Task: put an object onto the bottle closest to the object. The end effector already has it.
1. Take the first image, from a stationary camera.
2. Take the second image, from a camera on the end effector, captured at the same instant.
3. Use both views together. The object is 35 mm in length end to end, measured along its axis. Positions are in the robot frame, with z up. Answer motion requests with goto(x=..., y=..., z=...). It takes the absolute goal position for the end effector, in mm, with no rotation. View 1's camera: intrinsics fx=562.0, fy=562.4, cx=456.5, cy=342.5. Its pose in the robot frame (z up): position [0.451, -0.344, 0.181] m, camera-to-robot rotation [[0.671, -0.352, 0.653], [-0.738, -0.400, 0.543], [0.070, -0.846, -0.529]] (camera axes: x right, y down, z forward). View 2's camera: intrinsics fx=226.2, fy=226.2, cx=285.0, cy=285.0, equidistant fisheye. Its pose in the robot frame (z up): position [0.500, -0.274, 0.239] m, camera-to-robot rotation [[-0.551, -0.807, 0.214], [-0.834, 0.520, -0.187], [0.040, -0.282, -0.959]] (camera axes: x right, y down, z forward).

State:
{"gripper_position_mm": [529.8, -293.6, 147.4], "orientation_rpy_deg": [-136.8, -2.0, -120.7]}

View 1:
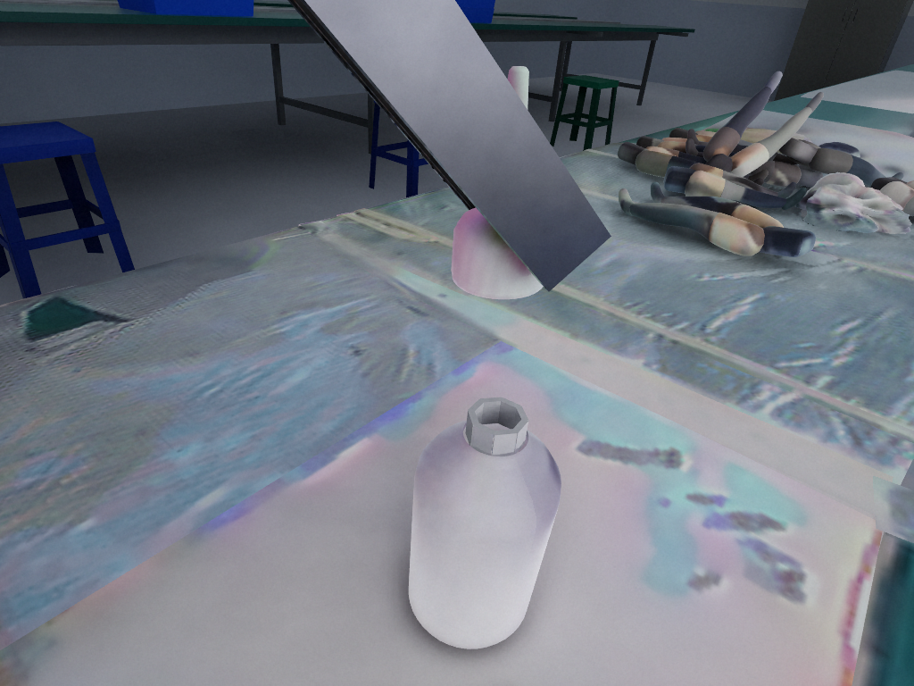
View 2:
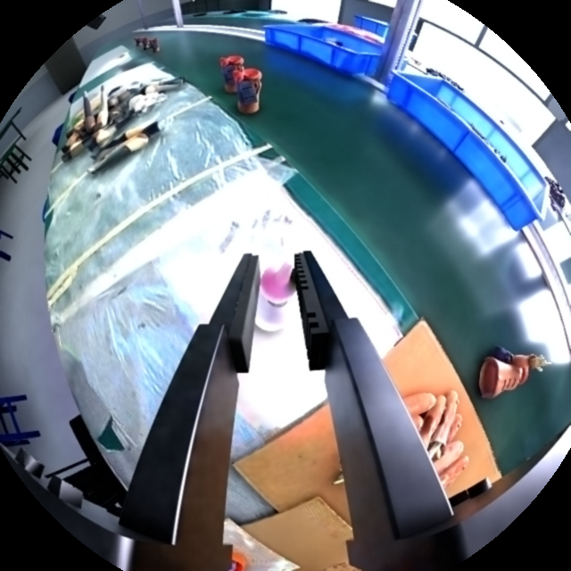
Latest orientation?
[-136.8, -2.0, -120.7]
